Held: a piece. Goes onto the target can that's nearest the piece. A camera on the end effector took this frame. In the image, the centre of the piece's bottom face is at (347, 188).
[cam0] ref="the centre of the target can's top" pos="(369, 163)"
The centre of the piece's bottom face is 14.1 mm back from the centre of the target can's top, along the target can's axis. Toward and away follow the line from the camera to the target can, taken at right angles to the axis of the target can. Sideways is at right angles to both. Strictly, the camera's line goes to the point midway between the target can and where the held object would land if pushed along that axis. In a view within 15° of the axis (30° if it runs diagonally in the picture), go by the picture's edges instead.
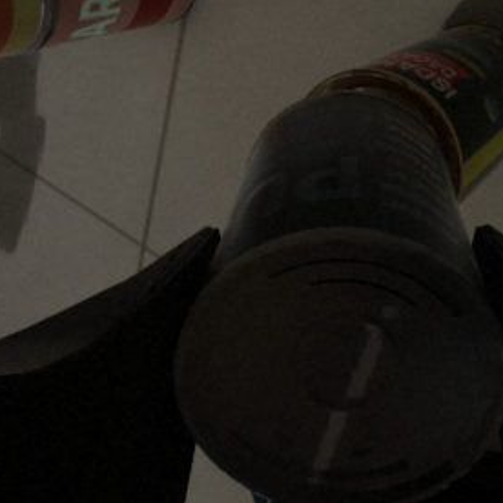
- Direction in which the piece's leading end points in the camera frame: [0.02, -0.35, 0.94]
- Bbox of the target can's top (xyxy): [290, 70, 458, 250]
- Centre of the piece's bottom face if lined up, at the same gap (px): (345, 180)

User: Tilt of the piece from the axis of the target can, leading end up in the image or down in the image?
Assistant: Up

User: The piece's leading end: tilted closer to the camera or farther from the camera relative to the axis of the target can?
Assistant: Farther

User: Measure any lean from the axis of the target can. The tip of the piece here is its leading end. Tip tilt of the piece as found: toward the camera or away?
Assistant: As found, the tip is tilted 22° away from the camera.
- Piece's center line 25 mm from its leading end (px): (345, 231)
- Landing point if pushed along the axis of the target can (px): (371, 171)
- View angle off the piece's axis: 23 degrees
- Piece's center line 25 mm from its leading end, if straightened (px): (295, 225)
